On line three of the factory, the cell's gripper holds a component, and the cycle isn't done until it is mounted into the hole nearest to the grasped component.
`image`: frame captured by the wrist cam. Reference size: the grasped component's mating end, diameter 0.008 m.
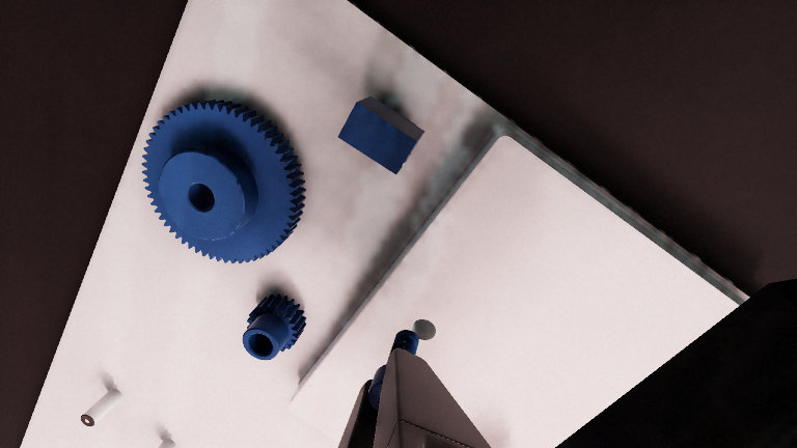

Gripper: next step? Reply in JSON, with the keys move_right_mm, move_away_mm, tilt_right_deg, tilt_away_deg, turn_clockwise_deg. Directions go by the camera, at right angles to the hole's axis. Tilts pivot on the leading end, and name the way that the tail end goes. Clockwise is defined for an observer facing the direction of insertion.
{"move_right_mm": 4.7, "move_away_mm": 6.6, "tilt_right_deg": 0, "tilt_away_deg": 0, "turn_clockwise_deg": 0}
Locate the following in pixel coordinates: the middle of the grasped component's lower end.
[407, 339]
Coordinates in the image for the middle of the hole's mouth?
[423, 329]
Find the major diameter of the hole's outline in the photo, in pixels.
24 px
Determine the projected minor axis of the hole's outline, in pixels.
20 px
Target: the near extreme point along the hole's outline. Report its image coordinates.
[426, 320]
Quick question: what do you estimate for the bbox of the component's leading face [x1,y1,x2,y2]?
[395, 328, 419, 349]
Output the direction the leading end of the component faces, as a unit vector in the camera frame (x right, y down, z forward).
[0.19, -0.37, 0.91]
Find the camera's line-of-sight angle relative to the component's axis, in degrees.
38 degrees
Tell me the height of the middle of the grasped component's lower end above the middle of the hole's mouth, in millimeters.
16.7 mm
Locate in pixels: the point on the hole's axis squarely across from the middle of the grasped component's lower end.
[416, 358]
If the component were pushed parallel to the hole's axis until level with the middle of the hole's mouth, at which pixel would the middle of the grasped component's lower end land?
[415, 312]
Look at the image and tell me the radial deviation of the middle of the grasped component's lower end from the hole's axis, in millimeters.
8.1 mm
